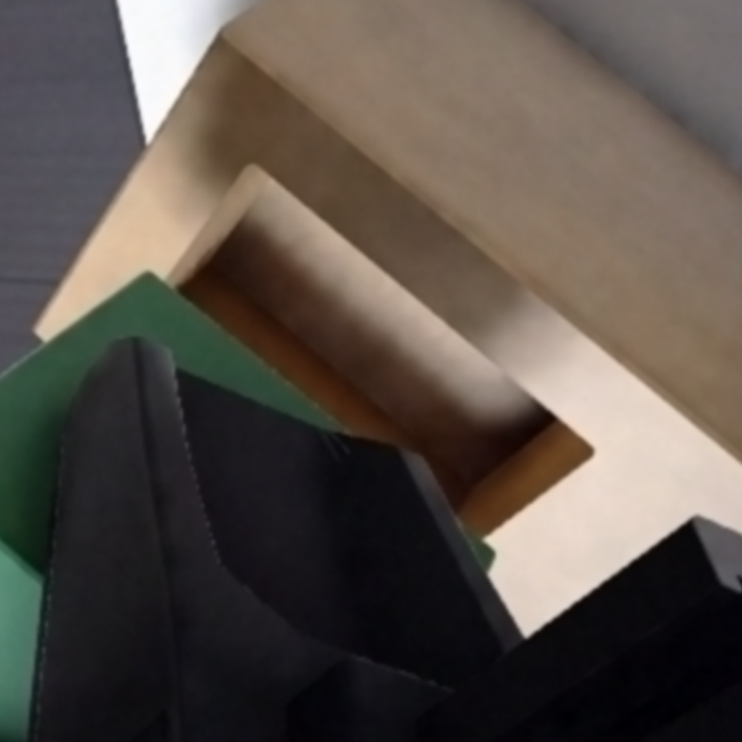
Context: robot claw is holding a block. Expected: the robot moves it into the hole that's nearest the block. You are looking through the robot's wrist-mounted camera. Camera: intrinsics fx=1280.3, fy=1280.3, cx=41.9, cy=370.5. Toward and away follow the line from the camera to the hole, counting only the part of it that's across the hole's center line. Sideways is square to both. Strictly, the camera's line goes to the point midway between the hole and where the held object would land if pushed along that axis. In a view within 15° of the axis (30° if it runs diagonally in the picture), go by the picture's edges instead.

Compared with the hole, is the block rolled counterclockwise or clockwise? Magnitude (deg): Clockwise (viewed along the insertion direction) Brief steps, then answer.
Across its leading end, its midline runs from (83, 362) to (408, 635)
Matched to the hole, that would run from (88, 356) to (402, 640)
So it's rolled about 3° counterclockwise
Final answer: Counterclockwise, 3 degrees
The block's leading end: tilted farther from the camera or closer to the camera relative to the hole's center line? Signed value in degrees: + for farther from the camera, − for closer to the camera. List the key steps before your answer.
If it were straight, the block would be seen about 46° from end-on
It's seen about 37° from end-on
Its tail end leans 46 - 37 = 9° closer to the camera, so its leading end points farther from the camera
Final answer: 9
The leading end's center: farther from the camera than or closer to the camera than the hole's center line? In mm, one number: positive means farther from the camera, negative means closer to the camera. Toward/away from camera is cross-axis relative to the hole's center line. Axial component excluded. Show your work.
Leading end at (241, 495), hole at (334, 391)
Gap along the axis ≈ 25.2 mm
Pushed straight in, it lands at (350, 361)
Its miss has a component of 33.8 px closer to the camera
Scale that way ≈ 7.43 px/mm
Offset = 33.8 / 7.43 = 4.5 mm
Final answer: -4.5
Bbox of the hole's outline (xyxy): [119, 160, 599, 596]
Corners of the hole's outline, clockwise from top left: (250, 160), (599, 451), (408, 596), (119, 342)
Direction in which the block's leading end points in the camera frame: [0.50, -0.38, 0.78]
